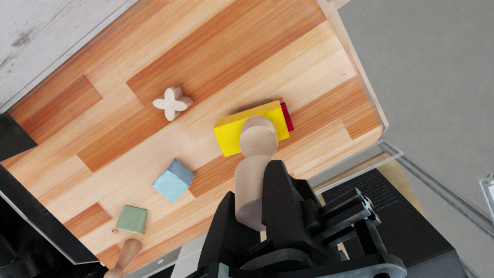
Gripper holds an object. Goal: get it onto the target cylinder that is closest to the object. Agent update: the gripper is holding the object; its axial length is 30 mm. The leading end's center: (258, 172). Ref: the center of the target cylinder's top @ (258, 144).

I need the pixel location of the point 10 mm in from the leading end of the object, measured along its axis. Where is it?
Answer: (260, 185)

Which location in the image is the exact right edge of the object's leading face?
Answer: (283, 170)

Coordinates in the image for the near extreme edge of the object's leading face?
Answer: (259, 154)

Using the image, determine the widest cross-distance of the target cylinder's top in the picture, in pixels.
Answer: 39

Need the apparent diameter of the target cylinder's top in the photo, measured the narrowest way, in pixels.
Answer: 36

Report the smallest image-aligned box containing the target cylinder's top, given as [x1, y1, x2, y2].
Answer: [238, 125, 277, 162]

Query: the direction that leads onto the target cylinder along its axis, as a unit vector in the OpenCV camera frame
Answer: [0.04, -0.34, 0.94]

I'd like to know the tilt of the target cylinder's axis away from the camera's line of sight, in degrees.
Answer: 21

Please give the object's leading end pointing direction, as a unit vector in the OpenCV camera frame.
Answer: [-0.05, -0.62, 0.78]

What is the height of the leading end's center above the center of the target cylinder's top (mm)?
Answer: 38.4

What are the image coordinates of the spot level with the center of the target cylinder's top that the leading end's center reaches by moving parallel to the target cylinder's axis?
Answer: (258, 148)

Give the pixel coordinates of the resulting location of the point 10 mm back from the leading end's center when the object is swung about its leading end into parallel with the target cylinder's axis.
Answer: (258, 180)

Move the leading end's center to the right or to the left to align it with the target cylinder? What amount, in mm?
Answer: 0.1 mm left

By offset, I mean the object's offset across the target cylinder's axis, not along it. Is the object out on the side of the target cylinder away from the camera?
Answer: Yes

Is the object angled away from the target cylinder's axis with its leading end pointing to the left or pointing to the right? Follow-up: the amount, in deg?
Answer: 5 degrees left

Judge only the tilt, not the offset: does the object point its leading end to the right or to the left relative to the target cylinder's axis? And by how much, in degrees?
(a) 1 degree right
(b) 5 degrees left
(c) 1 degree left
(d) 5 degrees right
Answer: b

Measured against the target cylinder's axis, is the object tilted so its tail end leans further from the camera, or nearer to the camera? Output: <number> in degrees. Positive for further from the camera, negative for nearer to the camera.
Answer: 19

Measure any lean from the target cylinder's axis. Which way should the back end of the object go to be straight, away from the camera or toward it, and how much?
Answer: Toward the camera, 19 degrees.

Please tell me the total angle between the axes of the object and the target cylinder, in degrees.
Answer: 19
